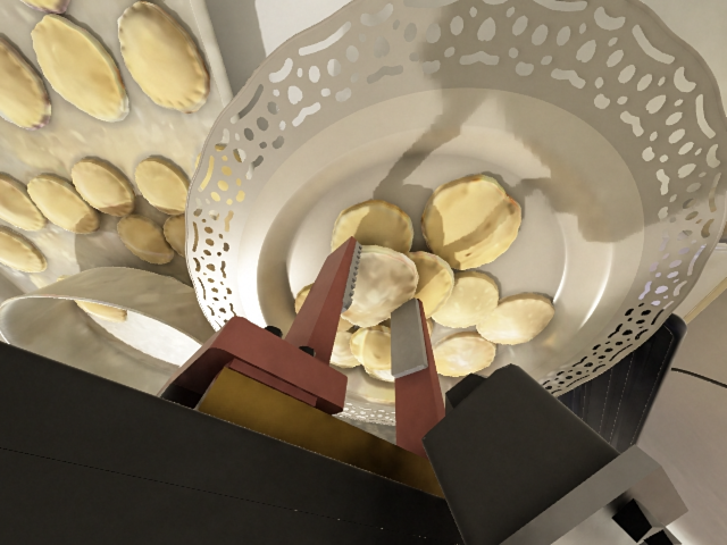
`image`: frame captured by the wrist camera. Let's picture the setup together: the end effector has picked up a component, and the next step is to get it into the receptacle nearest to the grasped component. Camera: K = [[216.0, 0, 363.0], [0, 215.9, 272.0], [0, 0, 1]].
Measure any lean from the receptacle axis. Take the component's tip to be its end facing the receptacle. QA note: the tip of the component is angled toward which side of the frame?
Left
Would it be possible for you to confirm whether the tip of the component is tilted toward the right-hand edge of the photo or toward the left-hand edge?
It is tilted toward the left-hand edge.
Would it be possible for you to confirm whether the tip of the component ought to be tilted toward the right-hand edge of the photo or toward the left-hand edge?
It ought to be tilted toward the right-hand edge.
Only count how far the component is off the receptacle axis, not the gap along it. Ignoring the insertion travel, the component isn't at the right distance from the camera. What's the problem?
It's too close to the camera.
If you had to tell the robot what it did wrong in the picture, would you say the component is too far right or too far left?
I'd say it's too far left.
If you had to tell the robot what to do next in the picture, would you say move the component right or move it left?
I'd say move it right.
